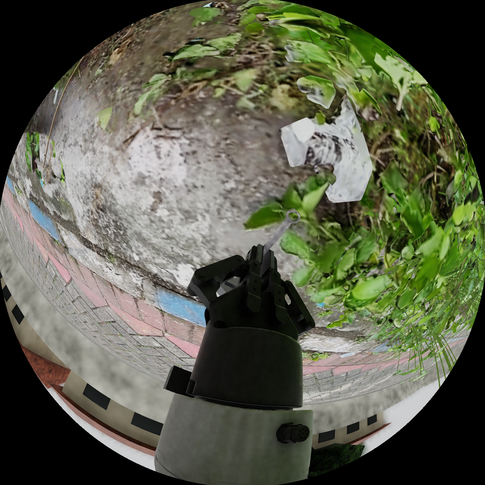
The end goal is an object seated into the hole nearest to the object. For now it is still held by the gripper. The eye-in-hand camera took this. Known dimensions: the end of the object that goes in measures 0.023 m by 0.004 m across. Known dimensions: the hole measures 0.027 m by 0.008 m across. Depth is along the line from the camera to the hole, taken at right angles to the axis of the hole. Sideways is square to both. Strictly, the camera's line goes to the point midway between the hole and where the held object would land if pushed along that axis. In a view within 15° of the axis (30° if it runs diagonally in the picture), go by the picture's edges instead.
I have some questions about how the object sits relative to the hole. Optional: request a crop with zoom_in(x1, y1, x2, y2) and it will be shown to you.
zoom_in(180, 230, 280, 330)
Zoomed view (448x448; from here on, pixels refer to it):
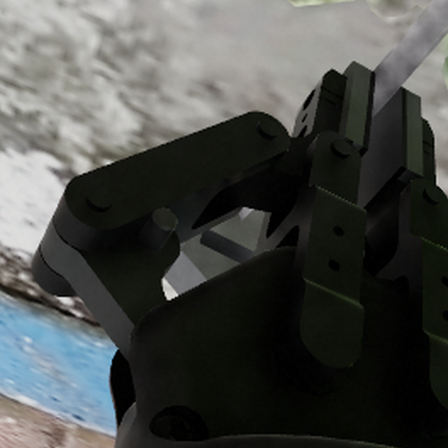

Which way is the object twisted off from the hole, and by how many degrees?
Clockwise, 11°

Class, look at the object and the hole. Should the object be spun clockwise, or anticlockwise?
anticlockwise
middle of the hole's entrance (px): (234, 251)

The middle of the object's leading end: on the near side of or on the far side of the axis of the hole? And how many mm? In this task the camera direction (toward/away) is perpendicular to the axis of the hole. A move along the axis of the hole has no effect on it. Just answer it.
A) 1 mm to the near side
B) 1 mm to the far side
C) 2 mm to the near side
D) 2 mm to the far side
D

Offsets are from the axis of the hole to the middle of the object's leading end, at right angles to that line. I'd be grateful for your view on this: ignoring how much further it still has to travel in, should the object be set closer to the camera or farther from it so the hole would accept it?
closer

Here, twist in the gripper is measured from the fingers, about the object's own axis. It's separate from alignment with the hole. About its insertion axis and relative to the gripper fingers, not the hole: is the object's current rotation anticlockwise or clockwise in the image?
clockwise

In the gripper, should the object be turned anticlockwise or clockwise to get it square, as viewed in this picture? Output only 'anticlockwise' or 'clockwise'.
anticlockwise
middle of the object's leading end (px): (256, 226)

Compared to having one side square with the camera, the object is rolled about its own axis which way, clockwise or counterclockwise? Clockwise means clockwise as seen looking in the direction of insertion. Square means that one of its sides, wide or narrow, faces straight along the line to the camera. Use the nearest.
counterclockwise
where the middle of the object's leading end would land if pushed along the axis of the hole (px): (237, 247)
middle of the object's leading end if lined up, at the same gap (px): (253, 229)

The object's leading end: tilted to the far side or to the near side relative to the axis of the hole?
far side

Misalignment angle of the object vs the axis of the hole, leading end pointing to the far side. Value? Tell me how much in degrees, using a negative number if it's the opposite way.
5
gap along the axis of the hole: 15 mm
